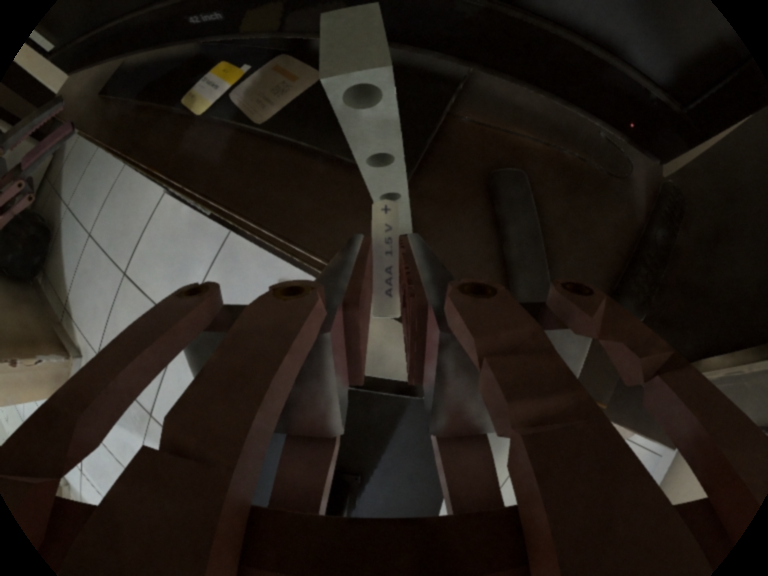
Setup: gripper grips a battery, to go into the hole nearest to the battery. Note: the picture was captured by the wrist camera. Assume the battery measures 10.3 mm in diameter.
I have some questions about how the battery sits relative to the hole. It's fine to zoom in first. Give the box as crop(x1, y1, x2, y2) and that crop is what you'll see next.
crop(260, 90, 500, 330)
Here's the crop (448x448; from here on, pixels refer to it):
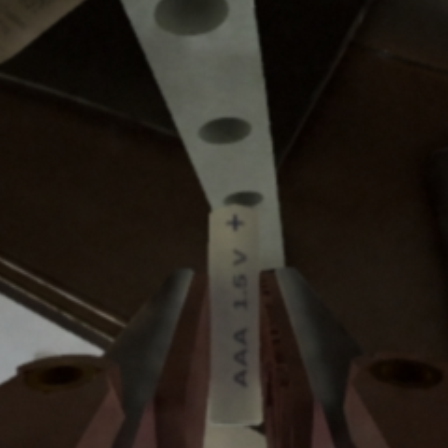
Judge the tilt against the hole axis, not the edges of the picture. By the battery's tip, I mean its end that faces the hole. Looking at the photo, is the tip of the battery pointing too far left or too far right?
It's pointing too far right.
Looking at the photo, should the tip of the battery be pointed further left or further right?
It should be pointed further left.
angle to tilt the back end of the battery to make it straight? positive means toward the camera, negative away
-2°
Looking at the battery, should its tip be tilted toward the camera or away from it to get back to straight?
toward
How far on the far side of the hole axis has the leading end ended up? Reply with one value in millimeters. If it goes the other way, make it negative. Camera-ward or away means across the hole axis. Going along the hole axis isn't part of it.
-2.5
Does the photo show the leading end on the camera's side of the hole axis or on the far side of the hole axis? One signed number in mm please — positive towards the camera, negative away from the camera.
2.5
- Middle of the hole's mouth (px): (224, 131)
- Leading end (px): (234, 209)
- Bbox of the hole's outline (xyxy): [197, 117, 251, 144]
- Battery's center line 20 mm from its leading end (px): (234, 301)
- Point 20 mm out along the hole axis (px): (234, 211)
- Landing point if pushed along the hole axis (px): (224, 125)
